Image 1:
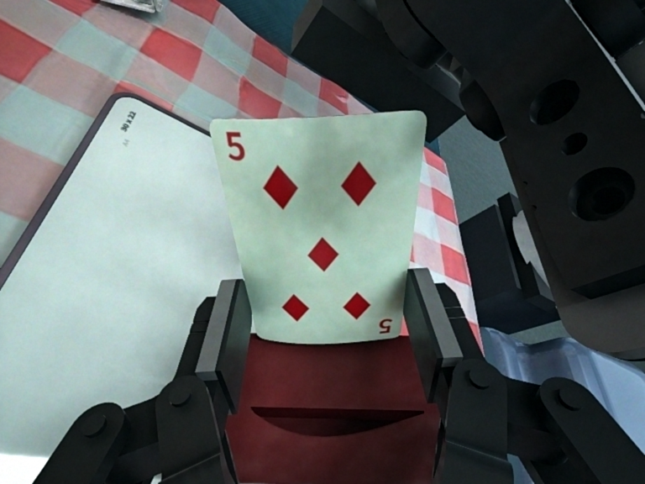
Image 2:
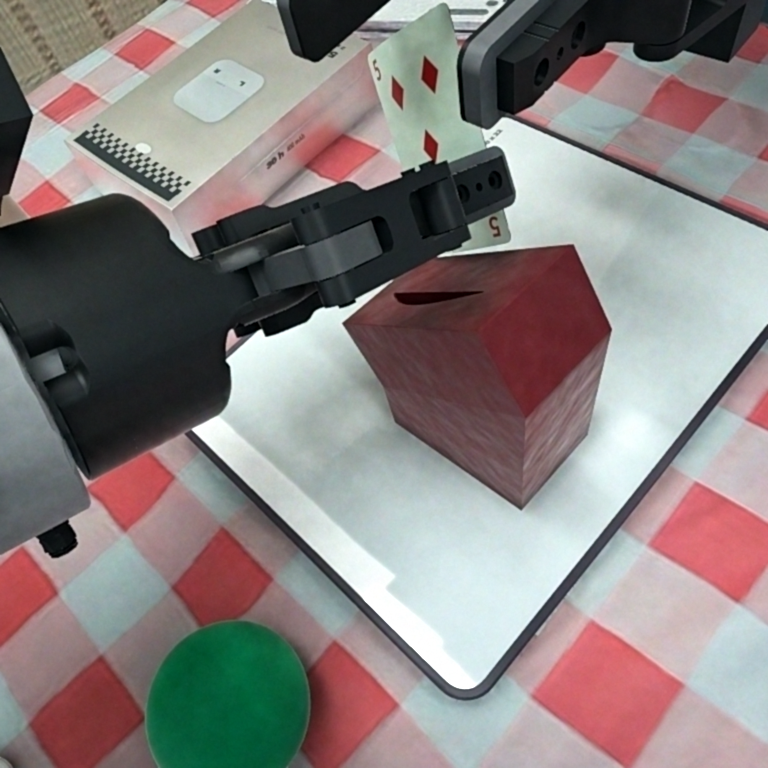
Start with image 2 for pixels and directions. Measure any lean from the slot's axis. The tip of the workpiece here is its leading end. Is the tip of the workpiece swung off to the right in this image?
No.
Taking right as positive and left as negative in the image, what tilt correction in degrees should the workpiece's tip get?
12°
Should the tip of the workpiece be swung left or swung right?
It should be swung right.
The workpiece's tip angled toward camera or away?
toward
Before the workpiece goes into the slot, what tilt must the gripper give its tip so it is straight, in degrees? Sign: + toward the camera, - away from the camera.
-10°
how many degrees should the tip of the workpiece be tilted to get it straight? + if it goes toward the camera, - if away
-10°
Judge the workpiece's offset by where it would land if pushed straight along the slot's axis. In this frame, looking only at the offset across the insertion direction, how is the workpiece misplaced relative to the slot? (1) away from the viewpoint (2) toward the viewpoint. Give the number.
1
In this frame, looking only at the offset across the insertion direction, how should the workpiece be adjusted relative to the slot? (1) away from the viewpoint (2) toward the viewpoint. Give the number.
2
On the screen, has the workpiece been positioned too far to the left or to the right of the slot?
It has been positioned too far to the right.
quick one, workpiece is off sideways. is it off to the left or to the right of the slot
to the right
